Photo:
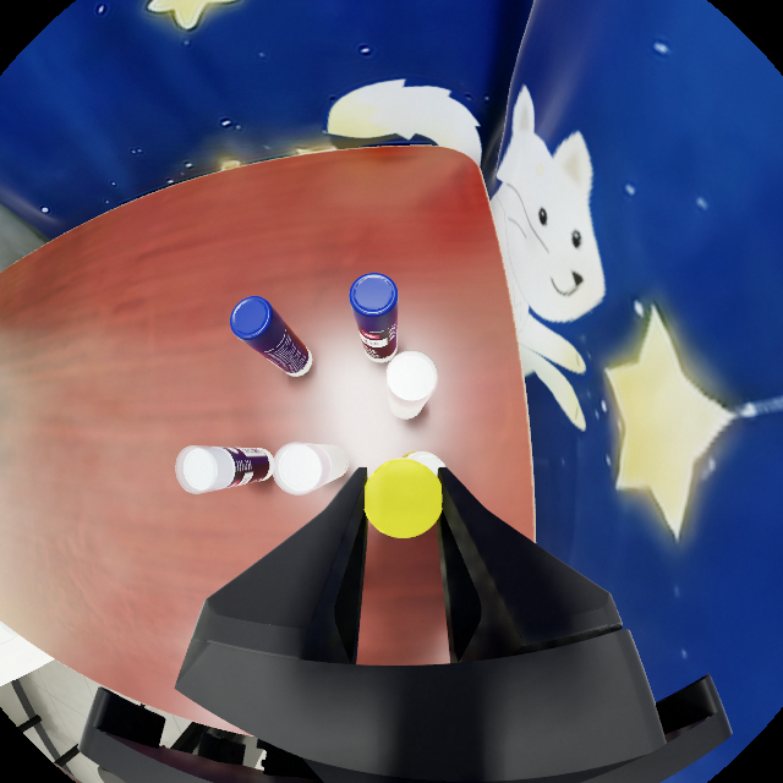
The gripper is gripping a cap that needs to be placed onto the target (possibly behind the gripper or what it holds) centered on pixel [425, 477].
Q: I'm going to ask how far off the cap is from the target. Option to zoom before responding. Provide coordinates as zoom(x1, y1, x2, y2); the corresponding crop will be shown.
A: zoom(310, 380, 500, 570)
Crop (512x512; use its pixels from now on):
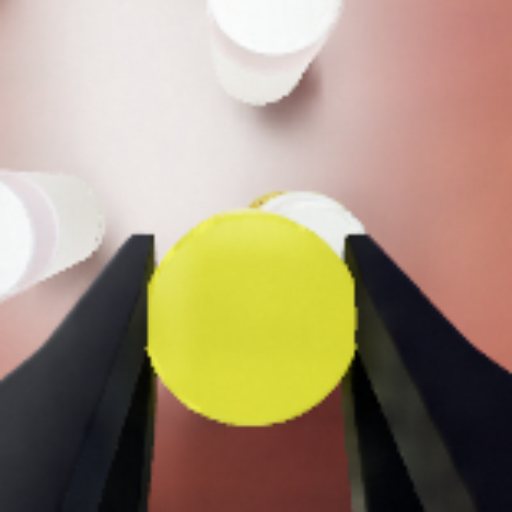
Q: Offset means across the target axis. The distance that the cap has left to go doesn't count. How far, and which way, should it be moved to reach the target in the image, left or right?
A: 12 mm right
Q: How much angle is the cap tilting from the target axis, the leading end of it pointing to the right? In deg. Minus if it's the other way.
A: 0
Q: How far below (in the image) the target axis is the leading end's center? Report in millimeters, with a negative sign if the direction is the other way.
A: +2
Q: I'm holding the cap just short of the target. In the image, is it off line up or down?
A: down
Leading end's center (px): (247, 296)
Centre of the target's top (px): (310, 263)
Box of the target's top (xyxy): [245, 199, 373, 325]
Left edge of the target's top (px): (245, 263)
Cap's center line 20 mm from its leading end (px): (250, 316)
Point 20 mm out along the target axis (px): (321, 273)
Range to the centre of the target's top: 16.5 cm
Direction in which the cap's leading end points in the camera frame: [0.01, 0.17, 0.99]
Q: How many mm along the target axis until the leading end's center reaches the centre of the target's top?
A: Can't tell exactly from nearly end-on: probably 17 to 34 mm. A side view would settle it.
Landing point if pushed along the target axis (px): (243, 275)
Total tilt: 0 degrees
